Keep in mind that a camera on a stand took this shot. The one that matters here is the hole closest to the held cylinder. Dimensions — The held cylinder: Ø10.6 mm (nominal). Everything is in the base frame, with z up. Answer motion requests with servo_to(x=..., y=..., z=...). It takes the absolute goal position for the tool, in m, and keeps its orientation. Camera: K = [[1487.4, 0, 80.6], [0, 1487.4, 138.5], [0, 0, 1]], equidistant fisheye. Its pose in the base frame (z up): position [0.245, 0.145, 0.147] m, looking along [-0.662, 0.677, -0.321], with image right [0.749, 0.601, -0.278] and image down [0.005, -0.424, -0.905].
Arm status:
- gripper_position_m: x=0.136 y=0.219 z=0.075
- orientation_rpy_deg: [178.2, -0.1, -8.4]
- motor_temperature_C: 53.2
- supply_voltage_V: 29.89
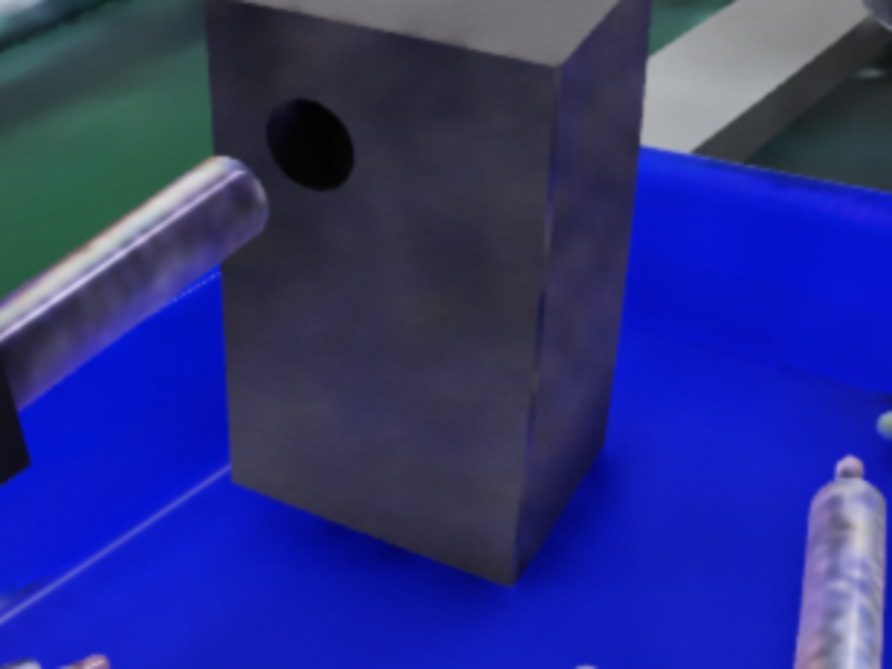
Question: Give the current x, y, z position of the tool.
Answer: x=0.136 y=0.219 z=0.075
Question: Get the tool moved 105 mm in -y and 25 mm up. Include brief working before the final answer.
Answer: Now at x=0.136 y=0.219 z=0.075
Move by x=0.000 y=-0.105 z=0.025
x: 0.136 + 0.000 = 0.136
y: 0.219 - 0.105 = 0.114
z: 0.075 + 0.025 = 0.100
=> servo_to(x=0.136, y=0.114, z=0.100)
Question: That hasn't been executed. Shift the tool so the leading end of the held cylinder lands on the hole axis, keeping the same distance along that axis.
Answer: servo_to(x=0.138, y=0.219, z=0.075)
